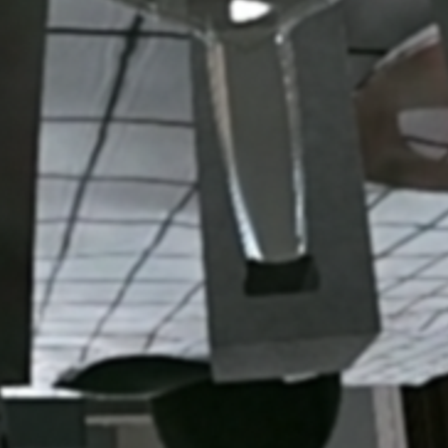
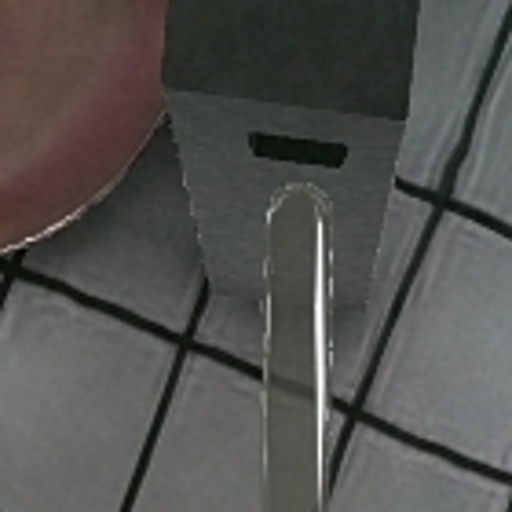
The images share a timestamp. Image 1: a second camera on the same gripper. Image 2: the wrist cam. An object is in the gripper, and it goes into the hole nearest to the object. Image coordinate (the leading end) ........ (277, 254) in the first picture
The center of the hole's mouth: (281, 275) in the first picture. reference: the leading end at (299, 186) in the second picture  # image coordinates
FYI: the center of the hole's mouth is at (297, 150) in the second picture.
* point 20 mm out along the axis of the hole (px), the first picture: (287, 245)
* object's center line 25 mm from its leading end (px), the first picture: (271, 211)
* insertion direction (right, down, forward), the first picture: [-0.05, 0.34, 0.94]
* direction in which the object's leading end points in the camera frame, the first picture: [0.03, 0.34, 0.94]
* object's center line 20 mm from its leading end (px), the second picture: (297, 327)
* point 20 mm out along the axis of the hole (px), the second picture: (284, 295)
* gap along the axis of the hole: 3 mm
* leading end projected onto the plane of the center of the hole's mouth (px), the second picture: (302, 161)
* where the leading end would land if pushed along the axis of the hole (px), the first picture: (276, 259)
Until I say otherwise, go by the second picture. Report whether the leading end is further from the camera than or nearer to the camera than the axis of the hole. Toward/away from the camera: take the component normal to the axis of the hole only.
further
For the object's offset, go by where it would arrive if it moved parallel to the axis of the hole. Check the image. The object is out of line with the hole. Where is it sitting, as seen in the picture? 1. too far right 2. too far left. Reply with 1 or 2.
1
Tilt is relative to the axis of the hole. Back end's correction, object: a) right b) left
b
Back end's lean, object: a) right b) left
a
